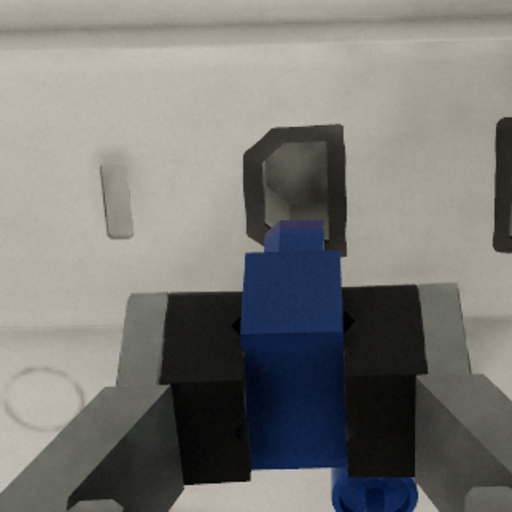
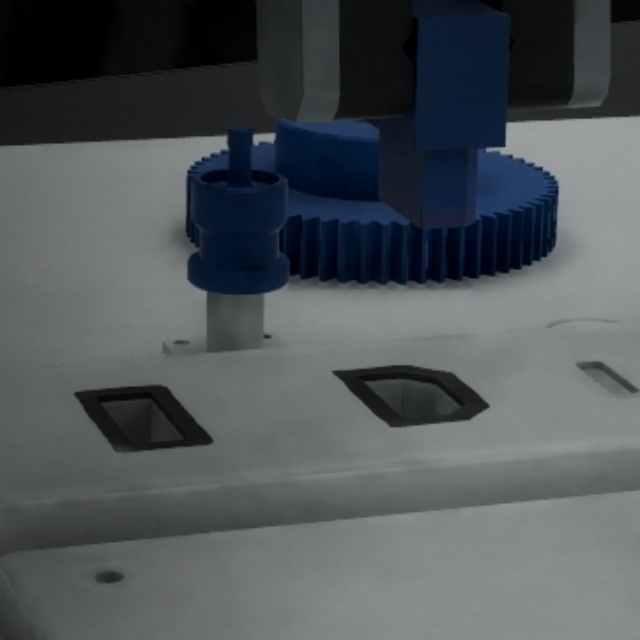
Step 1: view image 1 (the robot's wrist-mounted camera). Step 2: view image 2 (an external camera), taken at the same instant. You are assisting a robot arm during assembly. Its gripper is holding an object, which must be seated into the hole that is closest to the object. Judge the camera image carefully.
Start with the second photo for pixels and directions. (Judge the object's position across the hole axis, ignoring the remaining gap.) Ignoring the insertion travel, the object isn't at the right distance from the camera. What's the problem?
It's too close to the camera.

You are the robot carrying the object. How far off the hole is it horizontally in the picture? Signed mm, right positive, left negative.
+1.0 mm
